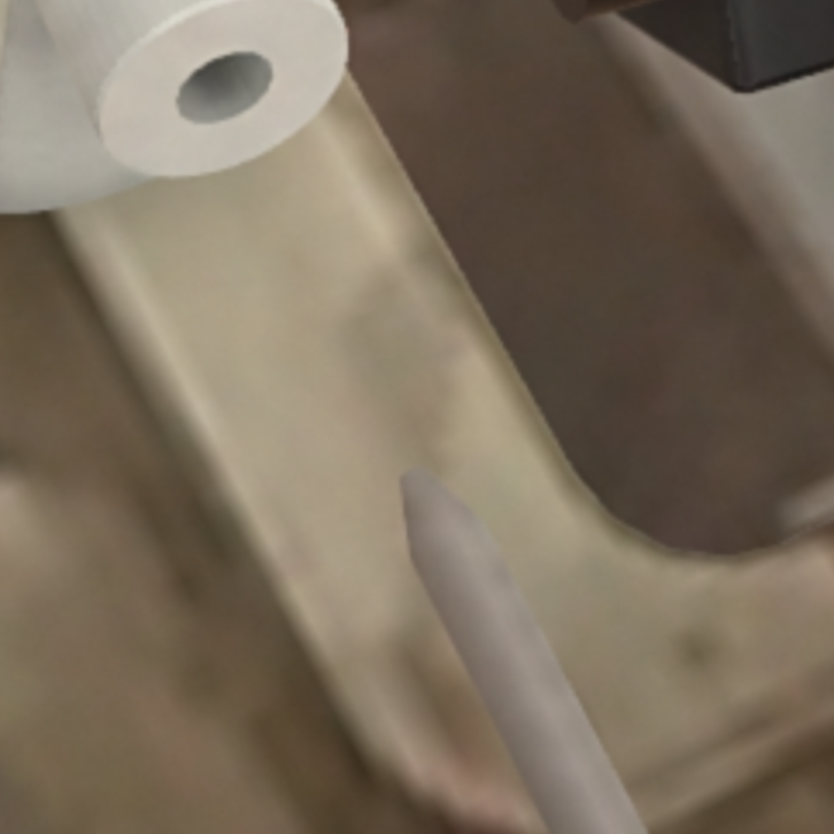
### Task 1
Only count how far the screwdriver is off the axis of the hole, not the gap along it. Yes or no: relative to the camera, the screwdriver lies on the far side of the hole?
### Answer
Yes
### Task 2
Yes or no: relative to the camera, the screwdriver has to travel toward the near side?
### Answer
Yes
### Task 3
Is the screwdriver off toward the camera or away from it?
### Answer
away
